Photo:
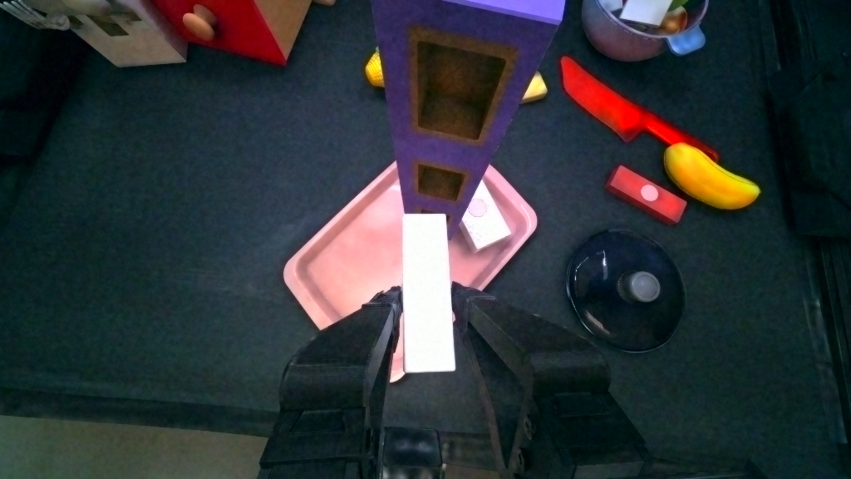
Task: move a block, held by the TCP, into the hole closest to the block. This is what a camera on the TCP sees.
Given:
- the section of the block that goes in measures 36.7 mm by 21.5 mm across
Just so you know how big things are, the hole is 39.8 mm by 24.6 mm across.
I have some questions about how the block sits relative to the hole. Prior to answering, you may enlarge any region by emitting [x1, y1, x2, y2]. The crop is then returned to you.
[210, 60, 560, 410]
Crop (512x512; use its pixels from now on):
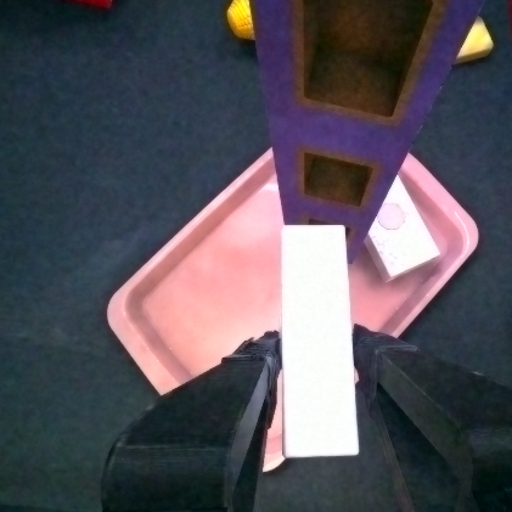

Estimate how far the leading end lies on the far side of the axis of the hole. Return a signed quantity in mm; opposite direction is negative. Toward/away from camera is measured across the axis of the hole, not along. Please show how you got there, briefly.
Leading end at (310, 245), hole at (334, 182)
Gap along the axis ≈ 27.4 mm
Pushed straight in, it lands at (327, 178)
Its miss has a component of 1.9 px toward the camera
Scale that way ≈ 1.04 px/mm
Offset = 1.9 / 1.04 = 1.8 mm
Answer: -1.8

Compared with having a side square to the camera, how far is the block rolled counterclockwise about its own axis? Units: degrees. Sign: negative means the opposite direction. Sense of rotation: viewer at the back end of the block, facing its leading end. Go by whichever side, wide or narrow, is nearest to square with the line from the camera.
-3

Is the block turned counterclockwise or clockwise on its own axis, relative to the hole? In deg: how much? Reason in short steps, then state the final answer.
Across its leading end, its midline runs from (282, 245) to (339, 245)
Matched to the hole, that would run from (282, 246) to (339, 245)
So it's rolled about 1° clockwise
Answer: clockwise, 1°

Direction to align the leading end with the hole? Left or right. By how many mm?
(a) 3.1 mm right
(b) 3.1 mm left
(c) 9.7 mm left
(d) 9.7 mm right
a

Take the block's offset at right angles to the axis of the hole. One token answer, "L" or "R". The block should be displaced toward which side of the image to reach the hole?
R

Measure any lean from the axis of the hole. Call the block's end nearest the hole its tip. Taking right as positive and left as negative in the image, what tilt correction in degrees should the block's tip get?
15°

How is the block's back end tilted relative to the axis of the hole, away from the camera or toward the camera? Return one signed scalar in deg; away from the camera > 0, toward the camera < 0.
-9

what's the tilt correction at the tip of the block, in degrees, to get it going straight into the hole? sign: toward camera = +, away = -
+9°

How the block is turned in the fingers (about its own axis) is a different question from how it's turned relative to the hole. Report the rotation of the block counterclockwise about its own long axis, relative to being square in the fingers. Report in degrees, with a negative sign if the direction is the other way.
1
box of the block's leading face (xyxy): [280, 223, 345, 263]
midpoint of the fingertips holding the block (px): (313, 337)
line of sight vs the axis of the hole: 67°
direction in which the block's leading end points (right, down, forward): [-0.03, -0.94, 0.35]
